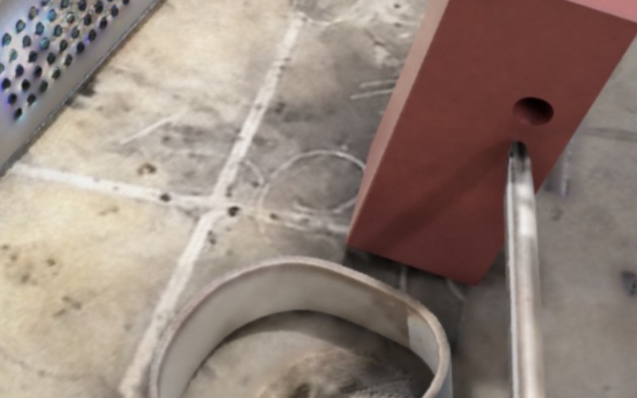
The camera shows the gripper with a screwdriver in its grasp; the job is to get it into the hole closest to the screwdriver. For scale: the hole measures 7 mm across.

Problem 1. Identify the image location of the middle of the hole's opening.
(532, 111)
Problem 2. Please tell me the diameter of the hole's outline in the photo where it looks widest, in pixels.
41 px
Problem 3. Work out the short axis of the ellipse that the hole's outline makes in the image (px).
28 px
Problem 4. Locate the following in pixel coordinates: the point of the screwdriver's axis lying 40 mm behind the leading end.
(524, 341)
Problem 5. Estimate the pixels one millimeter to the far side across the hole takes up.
4.0
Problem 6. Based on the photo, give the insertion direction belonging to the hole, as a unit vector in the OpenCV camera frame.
[0.25, -0.72, 0.64]
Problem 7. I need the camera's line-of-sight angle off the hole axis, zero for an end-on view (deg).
47°
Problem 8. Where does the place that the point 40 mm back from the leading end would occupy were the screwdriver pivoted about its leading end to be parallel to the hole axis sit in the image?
(488, 331)
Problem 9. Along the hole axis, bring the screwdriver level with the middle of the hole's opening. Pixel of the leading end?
(517, 136)
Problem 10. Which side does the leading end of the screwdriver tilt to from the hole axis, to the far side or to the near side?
Near side
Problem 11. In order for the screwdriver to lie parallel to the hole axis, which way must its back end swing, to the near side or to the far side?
Near side
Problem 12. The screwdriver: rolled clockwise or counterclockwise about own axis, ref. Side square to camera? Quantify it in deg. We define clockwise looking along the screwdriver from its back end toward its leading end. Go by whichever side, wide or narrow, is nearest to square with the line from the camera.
Clockwise, 15°
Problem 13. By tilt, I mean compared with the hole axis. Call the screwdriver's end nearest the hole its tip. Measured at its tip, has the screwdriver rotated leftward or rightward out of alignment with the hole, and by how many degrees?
Leftward, 8°
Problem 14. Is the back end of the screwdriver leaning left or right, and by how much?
Right, 8°
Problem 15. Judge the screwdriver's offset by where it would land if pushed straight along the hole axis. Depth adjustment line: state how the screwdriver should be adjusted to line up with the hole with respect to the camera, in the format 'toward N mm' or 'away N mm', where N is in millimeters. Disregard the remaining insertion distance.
toward 7.1 mm
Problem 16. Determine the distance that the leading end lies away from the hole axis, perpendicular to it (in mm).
7.4 mm
